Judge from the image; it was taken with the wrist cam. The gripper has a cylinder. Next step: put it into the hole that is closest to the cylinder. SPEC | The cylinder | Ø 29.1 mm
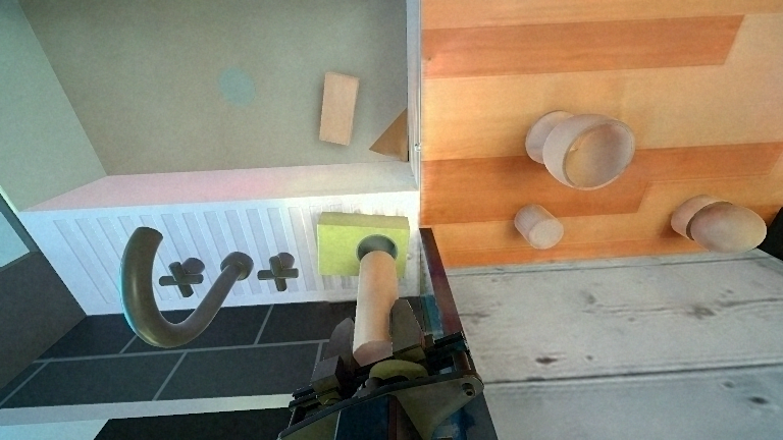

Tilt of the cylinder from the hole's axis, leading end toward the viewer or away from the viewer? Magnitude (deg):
1° away
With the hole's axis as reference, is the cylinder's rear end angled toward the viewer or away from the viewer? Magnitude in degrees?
1° toward
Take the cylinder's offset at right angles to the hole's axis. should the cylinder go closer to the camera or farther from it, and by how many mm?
closer to the camera, 6.6 mm
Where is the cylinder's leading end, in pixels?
[377, 265]
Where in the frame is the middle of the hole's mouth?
[377, 252]
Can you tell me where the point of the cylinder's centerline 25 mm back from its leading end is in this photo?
[377, 284]
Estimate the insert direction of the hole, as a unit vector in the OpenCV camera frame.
[-0.04, -0.46, 0.89]
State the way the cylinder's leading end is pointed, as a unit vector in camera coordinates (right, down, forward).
[-0.05, -0.45, 0.89]
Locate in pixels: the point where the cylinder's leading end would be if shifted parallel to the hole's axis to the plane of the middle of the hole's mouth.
[377, 258]
